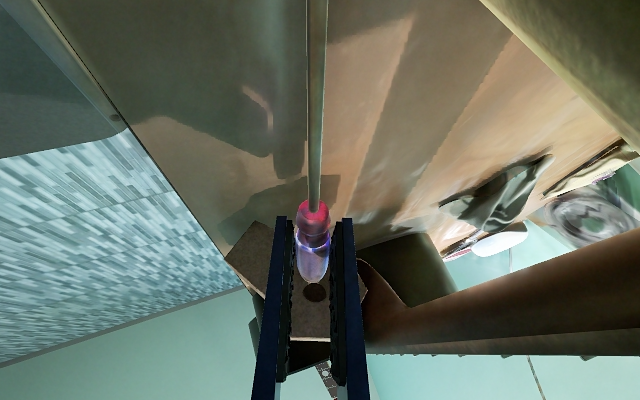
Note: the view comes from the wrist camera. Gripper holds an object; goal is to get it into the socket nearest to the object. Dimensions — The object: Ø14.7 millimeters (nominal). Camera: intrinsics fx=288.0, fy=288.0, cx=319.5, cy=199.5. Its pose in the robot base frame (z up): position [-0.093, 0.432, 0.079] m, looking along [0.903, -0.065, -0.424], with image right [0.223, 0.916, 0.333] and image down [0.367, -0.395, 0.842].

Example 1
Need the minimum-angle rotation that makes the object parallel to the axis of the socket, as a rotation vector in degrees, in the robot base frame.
[2, 8, 1]
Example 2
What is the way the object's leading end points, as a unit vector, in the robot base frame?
[0.94, -0.31, 0.14]
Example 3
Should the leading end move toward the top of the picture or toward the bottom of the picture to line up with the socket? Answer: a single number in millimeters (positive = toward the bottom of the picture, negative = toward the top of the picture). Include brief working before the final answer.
Leading end at x=312, y=271, socket at x=315, y=287
Gap along the axis ≈ 18.6 mm
Pushed straight in, it lands at x=311, y=279
Its miss has a component of 8.0 px toward the top of the picture
Scale that way ≈ 1.82 px/mm
Offset = 8.0 / 1.82 = 4.4 mm
Answer: 4.4
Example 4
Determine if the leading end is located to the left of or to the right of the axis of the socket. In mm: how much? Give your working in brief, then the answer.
Leading end at x=312, y=271, socket at x=315, y=287
Gap along the axis ≈ 18.6 mm
Pushed straight in, it lands at x=311, y=279
Its miss has a component of 4.1 px left
Scale that way ≈ 1.78 px/mm
Offset = 4.1 / 1.78 = 2.3 mm
Answer: 2.3 mm left
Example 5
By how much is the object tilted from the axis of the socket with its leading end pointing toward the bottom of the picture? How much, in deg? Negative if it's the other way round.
8
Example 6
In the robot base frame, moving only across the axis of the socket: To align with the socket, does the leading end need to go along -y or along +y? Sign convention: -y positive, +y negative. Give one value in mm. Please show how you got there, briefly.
Move right ≈ 2.3 mm, along [0.27, 0.90, 0.33]
Move toward the bottom of the picture ≈ 4.4 mm, along [-0.10, -0.32, 0.94]
y: 2.3 × 0.9 + 4.4 × -0.32 = 0.7 mm
Answer: -0.7
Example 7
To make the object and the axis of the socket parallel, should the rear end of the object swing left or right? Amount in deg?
1 deg right
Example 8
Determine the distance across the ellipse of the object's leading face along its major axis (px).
24
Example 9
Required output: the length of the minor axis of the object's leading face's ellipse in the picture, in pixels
23
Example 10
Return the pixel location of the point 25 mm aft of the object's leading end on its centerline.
x=312, y=249
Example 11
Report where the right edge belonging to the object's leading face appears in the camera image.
x=324, y=271
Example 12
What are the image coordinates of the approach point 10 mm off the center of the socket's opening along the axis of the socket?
x=316, y=284
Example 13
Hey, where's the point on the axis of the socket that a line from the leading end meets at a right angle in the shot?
x=316, y=280
